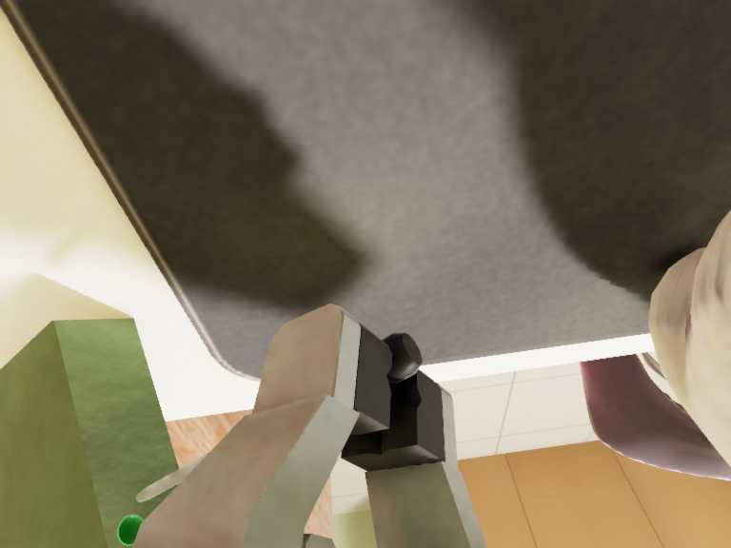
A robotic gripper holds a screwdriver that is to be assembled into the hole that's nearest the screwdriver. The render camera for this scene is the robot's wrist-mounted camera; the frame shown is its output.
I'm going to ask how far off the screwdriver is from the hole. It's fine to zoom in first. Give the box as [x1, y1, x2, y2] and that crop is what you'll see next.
[60, 378, 230, 548]
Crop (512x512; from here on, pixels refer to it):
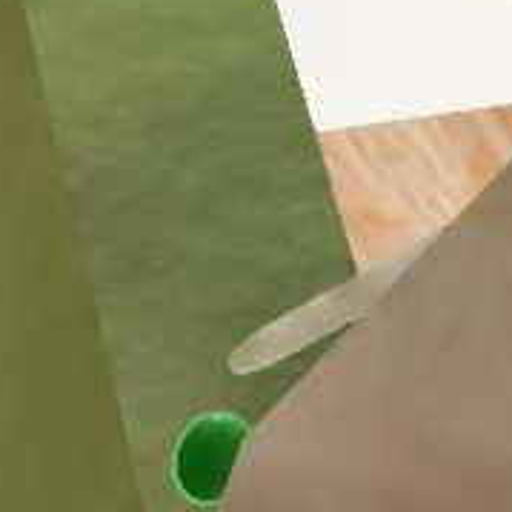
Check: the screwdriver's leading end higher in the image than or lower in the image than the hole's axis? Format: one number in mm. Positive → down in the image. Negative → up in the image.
-6
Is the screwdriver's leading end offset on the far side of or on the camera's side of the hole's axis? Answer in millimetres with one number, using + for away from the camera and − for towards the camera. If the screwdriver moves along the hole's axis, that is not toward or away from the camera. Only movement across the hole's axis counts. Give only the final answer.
-2
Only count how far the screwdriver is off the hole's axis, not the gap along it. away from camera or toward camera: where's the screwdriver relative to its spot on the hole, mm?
toward camera, 2 mm
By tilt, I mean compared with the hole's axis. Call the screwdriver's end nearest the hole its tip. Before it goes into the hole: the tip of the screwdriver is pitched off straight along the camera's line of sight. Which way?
Toward the lens
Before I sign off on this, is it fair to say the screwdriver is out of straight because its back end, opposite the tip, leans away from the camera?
Yes
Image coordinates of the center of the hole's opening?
[214, 457]
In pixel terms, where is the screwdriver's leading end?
[230, 366]
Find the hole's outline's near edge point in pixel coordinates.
[177, 477]
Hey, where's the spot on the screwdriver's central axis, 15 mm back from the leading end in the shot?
[338, 307]
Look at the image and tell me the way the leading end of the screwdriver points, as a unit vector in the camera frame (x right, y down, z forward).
[-0.79, 0.51, 0.34]
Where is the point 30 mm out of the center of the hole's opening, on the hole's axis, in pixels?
[422, 353]
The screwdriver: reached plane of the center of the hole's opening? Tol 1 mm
No
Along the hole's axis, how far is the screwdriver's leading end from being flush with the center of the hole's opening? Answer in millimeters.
9 mm
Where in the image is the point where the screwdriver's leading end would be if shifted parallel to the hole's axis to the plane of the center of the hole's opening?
[172, 397]
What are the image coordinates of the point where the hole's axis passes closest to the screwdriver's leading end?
[273, 427]
